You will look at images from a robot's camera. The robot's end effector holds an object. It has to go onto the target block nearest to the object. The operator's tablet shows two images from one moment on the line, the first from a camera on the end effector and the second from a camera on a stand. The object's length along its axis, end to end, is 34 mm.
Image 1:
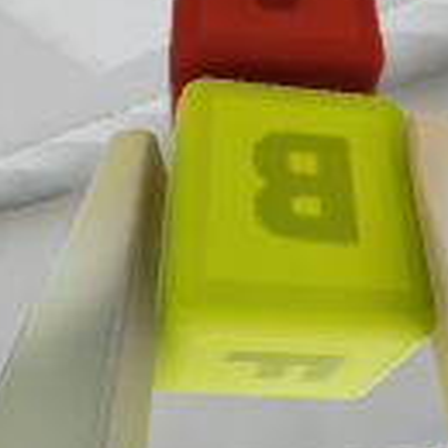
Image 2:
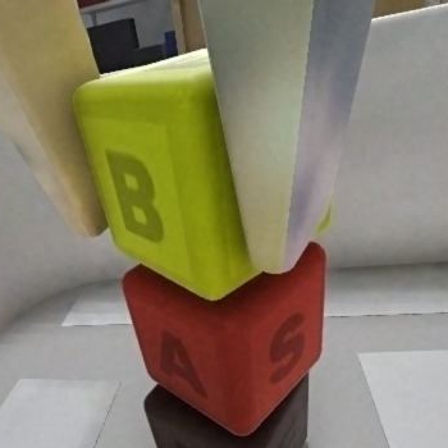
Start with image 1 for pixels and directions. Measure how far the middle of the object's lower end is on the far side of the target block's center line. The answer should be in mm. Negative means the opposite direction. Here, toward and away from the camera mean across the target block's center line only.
0.9
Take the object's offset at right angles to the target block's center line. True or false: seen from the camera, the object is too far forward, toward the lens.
False
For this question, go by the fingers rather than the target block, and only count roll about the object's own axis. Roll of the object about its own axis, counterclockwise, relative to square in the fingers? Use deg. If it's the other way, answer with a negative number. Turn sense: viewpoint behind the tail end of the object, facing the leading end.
-16
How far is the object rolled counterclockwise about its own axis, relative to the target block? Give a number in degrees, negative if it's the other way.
-6
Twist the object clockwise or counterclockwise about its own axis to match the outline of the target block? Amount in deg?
counterclockwise, 6°
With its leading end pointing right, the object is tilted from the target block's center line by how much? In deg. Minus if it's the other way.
1
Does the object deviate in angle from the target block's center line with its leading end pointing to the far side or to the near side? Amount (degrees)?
far side, 1°
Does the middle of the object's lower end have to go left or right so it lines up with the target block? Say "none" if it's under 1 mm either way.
none
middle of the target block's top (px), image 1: [271, 121]
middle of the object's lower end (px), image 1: [274, 138]
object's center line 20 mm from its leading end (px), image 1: [277, 258]
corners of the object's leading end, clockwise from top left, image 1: [187, 69], [401, 92], [342, 192], [166, 176]
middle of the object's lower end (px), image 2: [217, 244]
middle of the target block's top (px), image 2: [218, 257]
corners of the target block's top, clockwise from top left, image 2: [117, 272], [211, 216], [326, 240], [229, 320]
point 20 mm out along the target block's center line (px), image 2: [206, 164]
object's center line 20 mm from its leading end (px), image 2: [206, 149]
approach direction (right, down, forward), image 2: [0.19, 0.80, 0.57]
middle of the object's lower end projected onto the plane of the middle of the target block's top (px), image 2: [219, 254]
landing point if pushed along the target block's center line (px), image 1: [274, 123]
